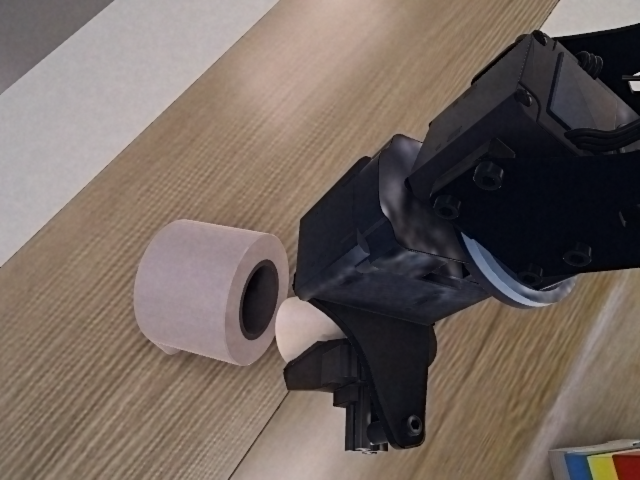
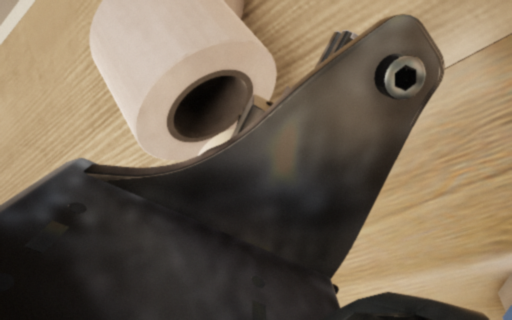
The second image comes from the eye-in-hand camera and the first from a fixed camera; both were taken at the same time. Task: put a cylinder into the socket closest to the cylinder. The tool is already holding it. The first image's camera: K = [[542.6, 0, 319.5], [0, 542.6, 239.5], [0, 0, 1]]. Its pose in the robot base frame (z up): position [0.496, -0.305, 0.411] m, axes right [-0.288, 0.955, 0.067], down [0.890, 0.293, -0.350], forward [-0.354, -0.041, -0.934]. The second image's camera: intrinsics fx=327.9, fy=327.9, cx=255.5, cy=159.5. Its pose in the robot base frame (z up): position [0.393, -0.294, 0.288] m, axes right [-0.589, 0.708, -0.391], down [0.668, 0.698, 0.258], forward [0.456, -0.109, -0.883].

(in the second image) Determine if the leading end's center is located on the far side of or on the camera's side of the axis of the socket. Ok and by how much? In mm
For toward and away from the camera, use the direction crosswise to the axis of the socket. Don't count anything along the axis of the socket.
far side, 9 mm
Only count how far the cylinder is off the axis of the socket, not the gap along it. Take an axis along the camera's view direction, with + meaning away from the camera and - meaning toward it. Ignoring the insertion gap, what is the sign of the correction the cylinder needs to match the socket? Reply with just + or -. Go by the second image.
-
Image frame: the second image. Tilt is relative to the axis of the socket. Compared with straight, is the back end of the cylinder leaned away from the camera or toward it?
Toward the camera
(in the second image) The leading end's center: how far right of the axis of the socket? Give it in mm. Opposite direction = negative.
-5
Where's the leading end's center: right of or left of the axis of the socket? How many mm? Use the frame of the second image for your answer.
left, 5 mm
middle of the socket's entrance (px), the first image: (260, 299)
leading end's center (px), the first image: (294, 332)
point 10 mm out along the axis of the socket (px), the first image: (281, 304)
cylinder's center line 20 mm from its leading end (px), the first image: (336, 327)
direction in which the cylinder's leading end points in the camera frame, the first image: [-0.86, 0.17, 0.47]
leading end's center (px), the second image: (230, 162)
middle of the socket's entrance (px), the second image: (212, 109)
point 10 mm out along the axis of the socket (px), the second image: (225, 128)
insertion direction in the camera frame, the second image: [-0.53, -0.74, 0.40]
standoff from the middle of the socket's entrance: 18 mm
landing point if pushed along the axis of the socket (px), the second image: (207, 128)
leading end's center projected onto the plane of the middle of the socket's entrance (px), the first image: (256, 323)
